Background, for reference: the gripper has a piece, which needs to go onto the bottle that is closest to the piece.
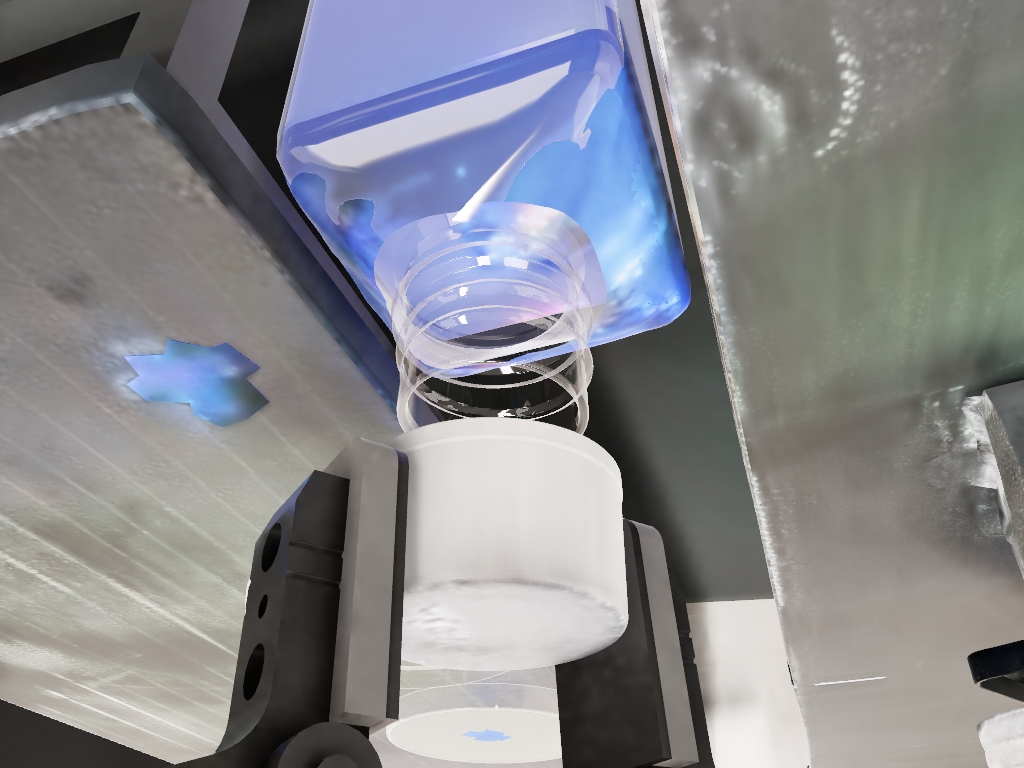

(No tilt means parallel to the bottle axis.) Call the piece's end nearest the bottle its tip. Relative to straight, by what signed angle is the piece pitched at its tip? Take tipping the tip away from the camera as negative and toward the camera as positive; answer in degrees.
+2°
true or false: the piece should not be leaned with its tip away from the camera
false
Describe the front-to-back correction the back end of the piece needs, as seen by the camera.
Leaning toward the camera
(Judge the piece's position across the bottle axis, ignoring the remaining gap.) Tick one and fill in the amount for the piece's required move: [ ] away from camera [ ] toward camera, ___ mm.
Away from camera, 5.9 mm
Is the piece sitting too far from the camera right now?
No
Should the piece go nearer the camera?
No
